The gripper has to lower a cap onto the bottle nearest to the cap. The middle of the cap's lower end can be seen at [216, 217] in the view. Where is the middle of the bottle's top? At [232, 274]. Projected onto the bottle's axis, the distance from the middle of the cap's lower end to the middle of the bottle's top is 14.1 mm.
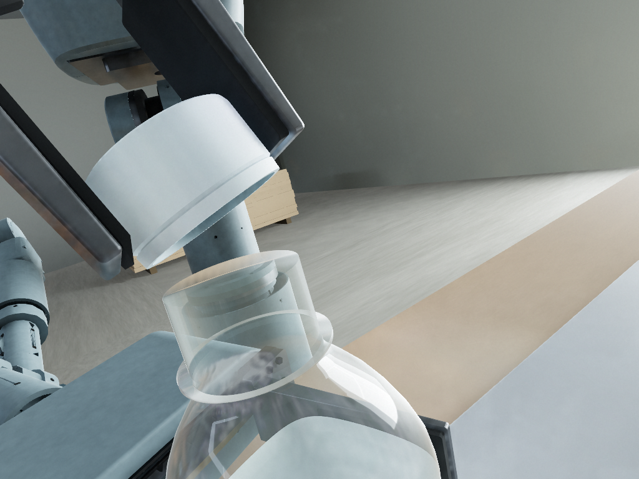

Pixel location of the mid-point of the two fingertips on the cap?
[202, 201]
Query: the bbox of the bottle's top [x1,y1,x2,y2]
[163, 250, 298, 305]
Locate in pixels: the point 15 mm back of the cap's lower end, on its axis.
[173, 165]
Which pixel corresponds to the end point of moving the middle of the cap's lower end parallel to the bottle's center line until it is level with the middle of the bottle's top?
[234, 273]
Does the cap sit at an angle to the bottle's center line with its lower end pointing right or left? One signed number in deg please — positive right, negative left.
21.1
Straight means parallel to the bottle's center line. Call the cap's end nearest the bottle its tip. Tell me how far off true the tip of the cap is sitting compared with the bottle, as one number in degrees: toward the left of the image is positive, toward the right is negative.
-21.1°
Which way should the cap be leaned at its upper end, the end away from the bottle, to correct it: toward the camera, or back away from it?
Toward the camera
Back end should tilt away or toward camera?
toward
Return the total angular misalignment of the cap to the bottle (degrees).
23.0°
